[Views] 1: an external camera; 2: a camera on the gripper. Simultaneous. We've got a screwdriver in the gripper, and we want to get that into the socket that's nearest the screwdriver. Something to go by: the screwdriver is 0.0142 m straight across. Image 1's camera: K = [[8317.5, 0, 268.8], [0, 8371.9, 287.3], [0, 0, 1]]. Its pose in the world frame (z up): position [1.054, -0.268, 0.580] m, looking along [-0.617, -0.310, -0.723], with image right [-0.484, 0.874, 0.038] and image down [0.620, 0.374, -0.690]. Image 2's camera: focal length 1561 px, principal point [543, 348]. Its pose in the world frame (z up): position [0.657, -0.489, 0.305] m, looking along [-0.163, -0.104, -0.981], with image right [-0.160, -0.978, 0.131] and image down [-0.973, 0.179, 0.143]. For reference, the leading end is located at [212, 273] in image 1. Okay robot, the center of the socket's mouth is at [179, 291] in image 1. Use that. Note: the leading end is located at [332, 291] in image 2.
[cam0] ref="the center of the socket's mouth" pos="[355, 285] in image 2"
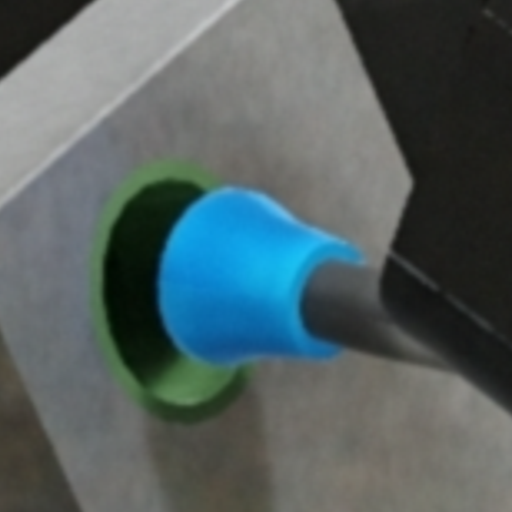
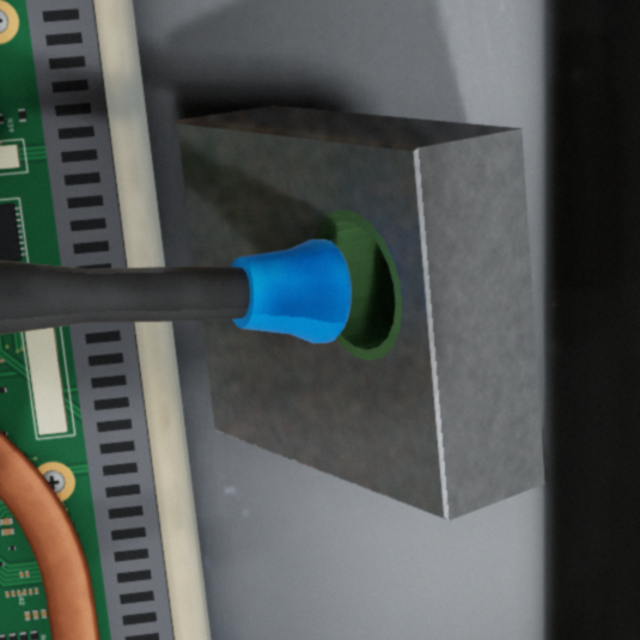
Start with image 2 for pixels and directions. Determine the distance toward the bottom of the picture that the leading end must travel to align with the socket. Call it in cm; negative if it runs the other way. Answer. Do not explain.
0.00
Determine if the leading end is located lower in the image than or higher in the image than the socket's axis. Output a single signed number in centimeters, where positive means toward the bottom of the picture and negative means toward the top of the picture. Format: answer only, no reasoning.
0.00
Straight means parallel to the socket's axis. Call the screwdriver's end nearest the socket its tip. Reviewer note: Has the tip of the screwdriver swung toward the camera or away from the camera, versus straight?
The tip has swung 8° toward the camera.
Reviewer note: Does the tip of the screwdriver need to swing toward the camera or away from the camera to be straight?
The tip needs to swing 8° away from the camera.
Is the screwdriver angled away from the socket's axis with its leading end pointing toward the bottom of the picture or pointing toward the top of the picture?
Down
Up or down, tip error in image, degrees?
Down 12°
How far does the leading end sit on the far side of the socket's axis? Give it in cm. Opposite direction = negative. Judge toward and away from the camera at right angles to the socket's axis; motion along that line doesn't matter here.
-0.16
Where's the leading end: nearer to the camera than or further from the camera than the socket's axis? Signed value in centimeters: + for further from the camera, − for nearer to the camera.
-0.16
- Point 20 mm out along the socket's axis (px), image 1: [361, 272]
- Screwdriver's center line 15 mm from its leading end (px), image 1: [342, 303]
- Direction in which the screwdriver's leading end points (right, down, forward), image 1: [-0.70, -0.16, 0.69]
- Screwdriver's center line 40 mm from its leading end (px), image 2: [39, 296]
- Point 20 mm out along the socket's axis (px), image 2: [233, 316]
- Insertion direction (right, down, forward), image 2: [0.74, -0.23, 0.64]
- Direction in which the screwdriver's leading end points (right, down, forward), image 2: [0.85, -0.04, 0.53]
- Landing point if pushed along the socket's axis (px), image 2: [361, 283]
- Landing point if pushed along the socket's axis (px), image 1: [168, 278]
